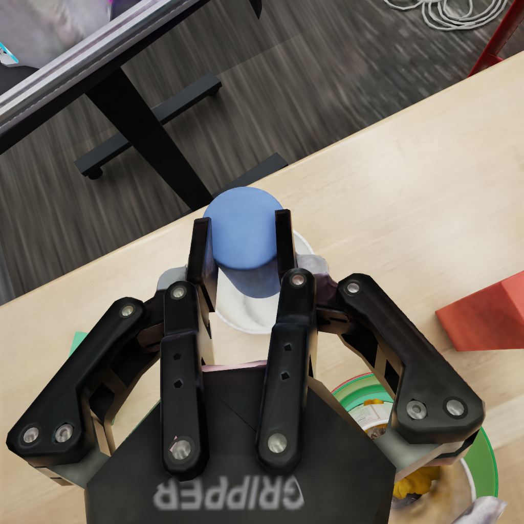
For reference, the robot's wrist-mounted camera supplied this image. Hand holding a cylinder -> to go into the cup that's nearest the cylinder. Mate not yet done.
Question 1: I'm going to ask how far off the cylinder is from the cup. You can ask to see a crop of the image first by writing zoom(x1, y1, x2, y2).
zoom(160, 160, 360, 360)
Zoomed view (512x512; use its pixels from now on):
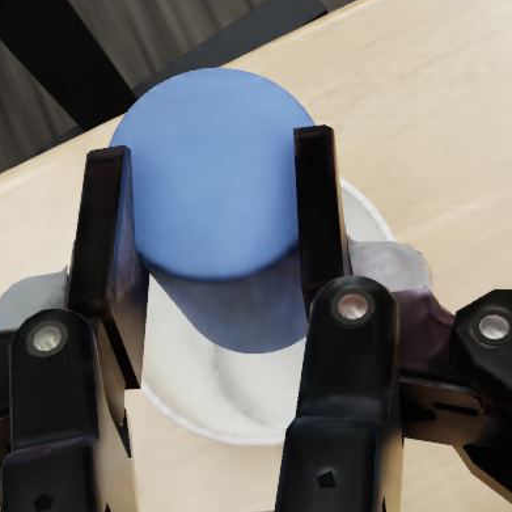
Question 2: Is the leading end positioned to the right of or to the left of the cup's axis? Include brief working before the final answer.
Leading end at [256, 274], cup at [257, 297]
Gap along the axis ≈ 35.7 mm
Pushed straight in, it lands at [277, 302]
Its miss has a component of 19.8 px to the right
Scale that way ≈ 3.72 px/mm
Offset = 19.8 / 3.72 = 5.3 mm
Answer: right
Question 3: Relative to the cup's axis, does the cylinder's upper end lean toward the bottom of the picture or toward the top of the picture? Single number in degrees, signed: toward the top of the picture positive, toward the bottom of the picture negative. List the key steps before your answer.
Leading end at [256, 274]
50 mm back along its center line: [231, 214]
If it were straight, that would be at [216, 219]
The difference has a component of 4.7 px toward the top of the picture
At about 5.05 px/mm, that's 4.7 / 5.05 = 0.9 mm
Its upper end leans asin(0.9 / 50) = 1° that way, so its leading end points toward the bottom of the picture
Answer: 1
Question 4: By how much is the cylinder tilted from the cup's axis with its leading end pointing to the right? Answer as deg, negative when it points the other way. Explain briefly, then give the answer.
Leading end at [256, 274]
50 mm back along its center line: [231, 214]
If it were straight, that would be at [216, 219]
The difference has a component of 14.5 px to the right
At about 5.15 px/mm, that's 14.5 / 5.15 = 2.8 mm
Its upper end leans asin(2.8 / 50) = 3° that way, so its leading end points to the left
Answer: -3
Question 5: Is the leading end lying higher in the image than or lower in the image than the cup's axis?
lower
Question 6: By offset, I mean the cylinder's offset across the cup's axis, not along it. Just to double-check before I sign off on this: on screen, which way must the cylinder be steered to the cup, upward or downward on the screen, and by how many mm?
Upward, 1.6 mm
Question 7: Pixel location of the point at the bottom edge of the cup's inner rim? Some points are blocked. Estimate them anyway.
[257, 438]
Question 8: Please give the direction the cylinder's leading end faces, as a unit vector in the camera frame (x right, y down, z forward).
[0.09, 0.24, 0.97]
